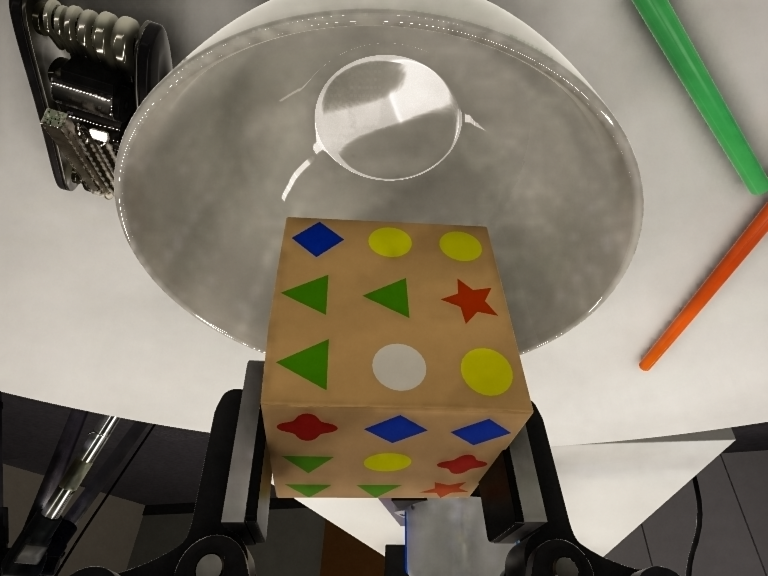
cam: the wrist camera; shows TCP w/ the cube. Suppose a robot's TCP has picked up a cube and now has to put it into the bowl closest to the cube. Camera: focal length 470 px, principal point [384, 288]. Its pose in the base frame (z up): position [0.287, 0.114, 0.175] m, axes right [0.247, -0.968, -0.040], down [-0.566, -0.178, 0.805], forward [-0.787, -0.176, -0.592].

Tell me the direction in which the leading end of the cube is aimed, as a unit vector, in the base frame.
[-0.10, 0.06, -0.99]
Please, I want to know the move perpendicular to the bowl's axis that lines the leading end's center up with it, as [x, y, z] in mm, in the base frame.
[0.2, 0.4, 0.0]
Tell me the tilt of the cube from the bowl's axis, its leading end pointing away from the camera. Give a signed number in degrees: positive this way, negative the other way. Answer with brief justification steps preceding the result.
Leading end at [379, 285]
50 mm back along its center line: [386, 442]
If it were straight, that would be at [370, 448]
The difference has a component of 5.9 px toward the camera
At about 1.33 px/mm, that's 5.9 / 1.33 = 4.4 mm
Its tail end leans asin(4.4 / 50) = 5° that way, so its leading end points away from the camera
=> 5
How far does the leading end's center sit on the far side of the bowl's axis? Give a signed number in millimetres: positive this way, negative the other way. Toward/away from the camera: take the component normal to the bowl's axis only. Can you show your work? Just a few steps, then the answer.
Leading end at [379, 285], bowl at [379, 268]
Gap along the axis ≈ 6.4 mm
Pushed straight in, it lands at [380, 269]
Its miss has a component of 0.6 px away from the camera
Scale that way ≈ 1.97 px/mm
Offset = 0.6 / 1.97 = 0.3 mm
=> 0.3
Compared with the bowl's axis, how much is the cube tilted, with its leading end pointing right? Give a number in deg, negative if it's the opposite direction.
-4
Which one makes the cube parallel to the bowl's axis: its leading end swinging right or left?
Right
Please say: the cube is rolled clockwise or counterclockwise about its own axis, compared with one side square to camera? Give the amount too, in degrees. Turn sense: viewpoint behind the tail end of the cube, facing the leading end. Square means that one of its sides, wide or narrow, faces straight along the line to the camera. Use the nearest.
Clockwise, 7°
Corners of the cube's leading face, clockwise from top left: [285, 213], [486, 223], [448, 337], [295, 334]
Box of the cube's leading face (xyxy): [285, 213, 486, 337]
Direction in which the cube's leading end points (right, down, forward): [-0.04, -0.75, 0.66]
